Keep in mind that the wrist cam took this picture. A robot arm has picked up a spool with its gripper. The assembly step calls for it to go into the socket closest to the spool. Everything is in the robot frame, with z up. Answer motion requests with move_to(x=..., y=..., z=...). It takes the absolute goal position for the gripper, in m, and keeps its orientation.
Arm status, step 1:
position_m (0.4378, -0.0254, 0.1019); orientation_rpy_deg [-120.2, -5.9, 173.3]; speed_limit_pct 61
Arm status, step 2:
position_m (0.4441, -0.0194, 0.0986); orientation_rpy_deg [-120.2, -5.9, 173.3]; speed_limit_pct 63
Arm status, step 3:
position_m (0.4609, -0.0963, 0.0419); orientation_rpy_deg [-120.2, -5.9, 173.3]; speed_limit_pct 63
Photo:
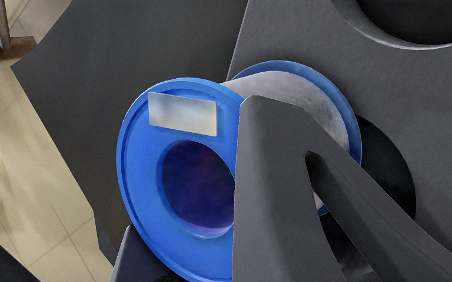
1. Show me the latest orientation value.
[-120.2, -5.9, 173.3]
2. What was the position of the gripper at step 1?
(0.4378, -0.0254, 0.1019)
